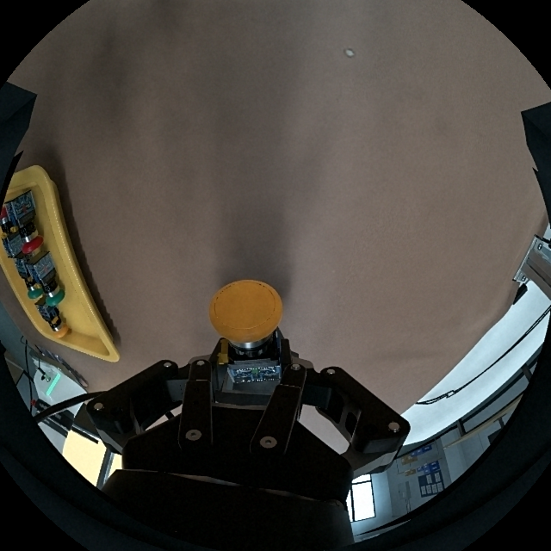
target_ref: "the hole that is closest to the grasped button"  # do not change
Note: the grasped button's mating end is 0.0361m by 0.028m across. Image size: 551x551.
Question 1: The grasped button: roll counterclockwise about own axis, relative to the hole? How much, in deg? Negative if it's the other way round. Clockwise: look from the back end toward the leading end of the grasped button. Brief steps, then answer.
Across its leading end, its midline runs from (233, 367) to (279, 363)
Matched to the hole, that would run from (233, 364) to (279, 366)
So it's rolled about 8° counterclockwise
Final answer: 8

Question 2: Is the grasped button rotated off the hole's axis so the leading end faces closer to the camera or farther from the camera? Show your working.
Leading end at (256, 365)
50 mm back along its center line: (249, 332)
If it were straight, that would be at (250, 322)
The difference has a component of 8.7 px closer to the camera
At about 1.2 px/mm, that's 8.7 / 1.2 = 7.2 mm
Its back end leans asin(7.2 / 50) = 8° that way, so its leading end points farther from the camera
Final answer: farther

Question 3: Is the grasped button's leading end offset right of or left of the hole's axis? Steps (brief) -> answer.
Leading end at (256, 365), hole at (253, 373)
Gap along the axis ≈ 10.8 mm
Pushed straight in, it lands at (257, 372)
Its miss has a component of 3.7 px right
Scale that way ≈ 1.23 px/mm
Offset = 3.7 / 1.23 = 3.0 mm
Final answer: right

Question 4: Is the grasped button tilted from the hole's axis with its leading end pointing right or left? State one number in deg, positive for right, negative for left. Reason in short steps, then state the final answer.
Leading end at (256, 365)
50 mm back along its center line: (249, 332)
If it were straight, that would be at (250, 322)
The difference has a component of 2.0 px left
At about 1.64 px/mm, that's 2.0 / 1.64 = 1.2 mm
Its back end leans asin(1.2 / 50) = 1° that way, so its leading end points right
Final answer: 1

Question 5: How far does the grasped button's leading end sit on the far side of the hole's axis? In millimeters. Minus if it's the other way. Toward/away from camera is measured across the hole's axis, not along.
0.5

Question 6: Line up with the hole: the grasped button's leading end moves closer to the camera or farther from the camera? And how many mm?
closer, 0.5 mm

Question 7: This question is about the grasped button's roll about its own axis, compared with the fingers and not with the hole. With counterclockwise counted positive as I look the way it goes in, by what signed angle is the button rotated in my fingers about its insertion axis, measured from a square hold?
7°
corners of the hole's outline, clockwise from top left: (232, 356), (279, 358), (278, 392), (226, 389)
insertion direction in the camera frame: [0.01, 0.82, 0.58]
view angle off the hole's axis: 31°
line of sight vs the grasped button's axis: 24°
